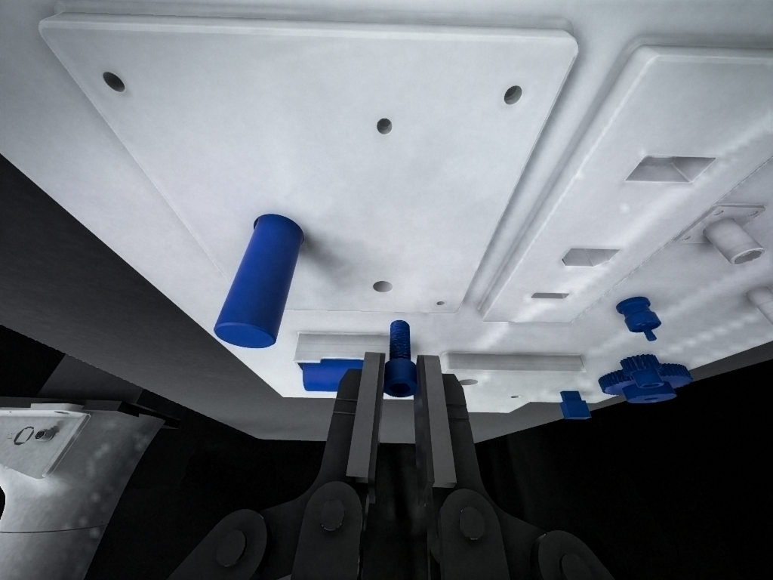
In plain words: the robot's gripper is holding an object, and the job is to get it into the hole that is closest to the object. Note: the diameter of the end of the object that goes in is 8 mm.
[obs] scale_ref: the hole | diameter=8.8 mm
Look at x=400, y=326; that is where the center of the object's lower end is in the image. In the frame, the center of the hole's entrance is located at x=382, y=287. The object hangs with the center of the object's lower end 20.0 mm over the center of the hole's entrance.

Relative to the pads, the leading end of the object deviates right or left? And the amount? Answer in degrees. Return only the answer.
left, 0.7°
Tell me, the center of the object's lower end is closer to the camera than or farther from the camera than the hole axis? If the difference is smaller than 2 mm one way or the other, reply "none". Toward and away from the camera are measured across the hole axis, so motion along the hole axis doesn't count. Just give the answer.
none
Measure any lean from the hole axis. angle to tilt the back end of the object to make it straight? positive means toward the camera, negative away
-14.6°
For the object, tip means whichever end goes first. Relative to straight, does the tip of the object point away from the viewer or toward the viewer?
away
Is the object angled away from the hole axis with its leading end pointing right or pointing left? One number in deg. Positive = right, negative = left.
1.2
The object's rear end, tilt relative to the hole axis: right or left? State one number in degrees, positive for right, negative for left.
-1.2
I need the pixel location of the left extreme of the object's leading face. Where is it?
x=390, y=325
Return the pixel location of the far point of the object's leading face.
x=399, y=332
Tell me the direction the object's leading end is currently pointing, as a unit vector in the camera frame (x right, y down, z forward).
[0.04, -0.65, 0.76]
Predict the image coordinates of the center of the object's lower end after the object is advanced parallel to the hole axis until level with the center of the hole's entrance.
x=399, y=287
